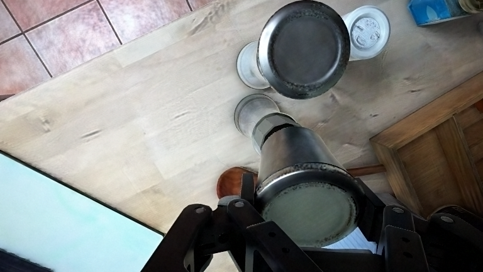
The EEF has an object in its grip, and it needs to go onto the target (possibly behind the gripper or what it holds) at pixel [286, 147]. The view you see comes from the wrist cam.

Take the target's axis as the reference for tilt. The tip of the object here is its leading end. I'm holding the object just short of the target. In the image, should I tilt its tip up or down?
Down
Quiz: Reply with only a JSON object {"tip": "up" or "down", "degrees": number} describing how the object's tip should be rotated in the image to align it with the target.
{"tip": "down", "degrees": 18}
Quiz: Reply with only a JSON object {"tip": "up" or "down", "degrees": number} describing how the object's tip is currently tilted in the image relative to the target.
{"tip": "up", "degrees": 18}
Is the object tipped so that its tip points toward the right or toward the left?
Its tip points toward the right.
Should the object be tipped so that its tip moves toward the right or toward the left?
Its tip should move toward the left.
